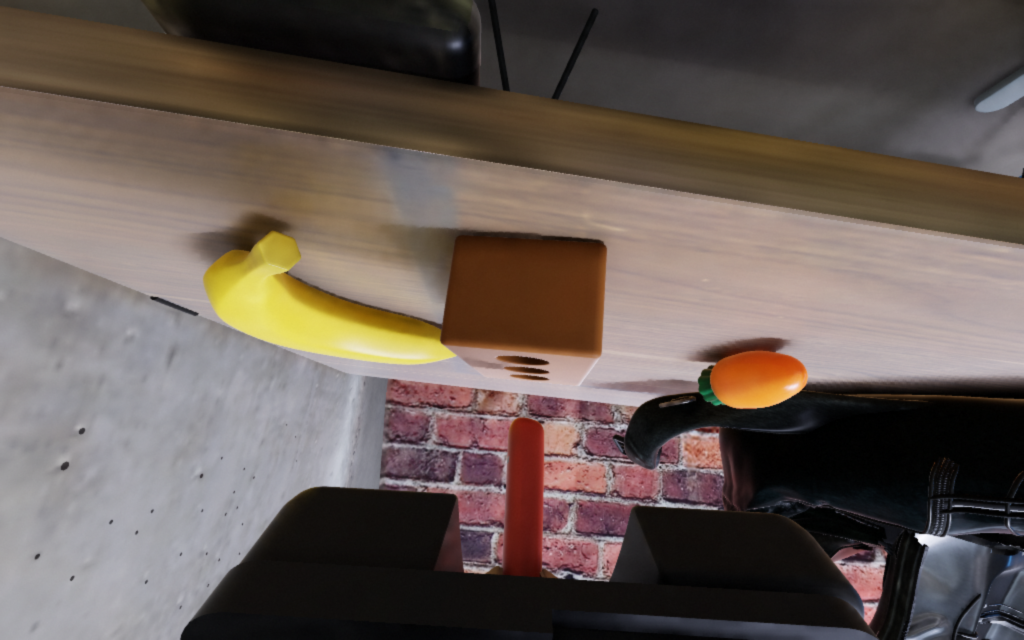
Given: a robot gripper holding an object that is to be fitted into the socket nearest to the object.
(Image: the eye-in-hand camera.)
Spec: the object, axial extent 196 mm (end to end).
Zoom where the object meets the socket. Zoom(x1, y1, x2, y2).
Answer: zoom(370, 310, 670, 610)
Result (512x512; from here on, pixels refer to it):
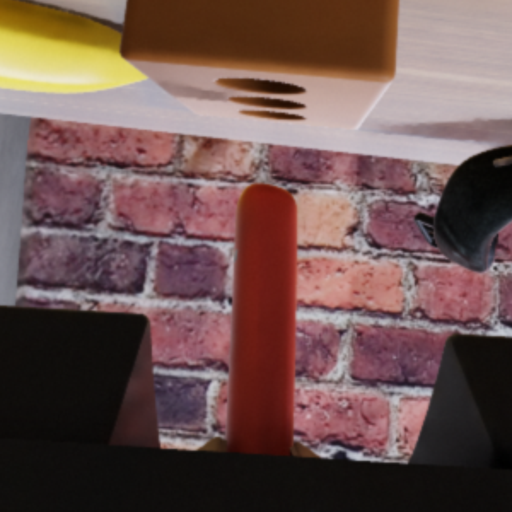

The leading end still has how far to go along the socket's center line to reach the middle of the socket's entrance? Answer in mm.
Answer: 22.0 mm

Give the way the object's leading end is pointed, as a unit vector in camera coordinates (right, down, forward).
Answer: [0.13, -0.72, 0.68]

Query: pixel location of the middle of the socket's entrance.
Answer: [266, 102]

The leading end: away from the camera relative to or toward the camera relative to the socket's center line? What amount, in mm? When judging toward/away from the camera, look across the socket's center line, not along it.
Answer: Unclear from this view: probably between 8.0 mm toward and 6.0 mm away. A closer look or another angle would help.

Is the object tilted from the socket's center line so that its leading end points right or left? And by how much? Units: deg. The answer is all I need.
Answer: 1° right

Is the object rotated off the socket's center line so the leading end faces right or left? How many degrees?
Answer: 1° right

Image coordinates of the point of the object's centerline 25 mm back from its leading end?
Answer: [255, 288]

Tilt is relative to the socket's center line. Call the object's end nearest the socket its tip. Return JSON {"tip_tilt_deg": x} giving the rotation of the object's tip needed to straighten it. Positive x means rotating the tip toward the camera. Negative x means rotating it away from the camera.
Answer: {"tip_tilt_deg": 29}

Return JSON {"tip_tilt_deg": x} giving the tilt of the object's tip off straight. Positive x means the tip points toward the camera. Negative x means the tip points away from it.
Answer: {"tip_tilt_deg": -29}

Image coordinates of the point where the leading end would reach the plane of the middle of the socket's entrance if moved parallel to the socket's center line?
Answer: [275, 103]

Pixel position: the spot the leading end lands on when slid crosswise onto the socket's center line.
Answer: [258, 189]

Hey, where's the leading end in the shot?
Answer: [267, 190]

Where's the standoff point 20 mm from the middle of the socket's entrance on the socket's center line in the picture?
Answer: [259, 181]

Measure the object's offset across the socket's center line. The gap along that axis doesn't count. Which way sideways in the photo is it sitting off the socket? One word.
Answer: right

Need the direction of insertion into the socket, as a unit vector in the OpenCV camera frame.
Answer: [0.10, -0.96, 0.25]

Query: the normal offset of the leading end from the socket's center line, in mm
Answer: 2.2
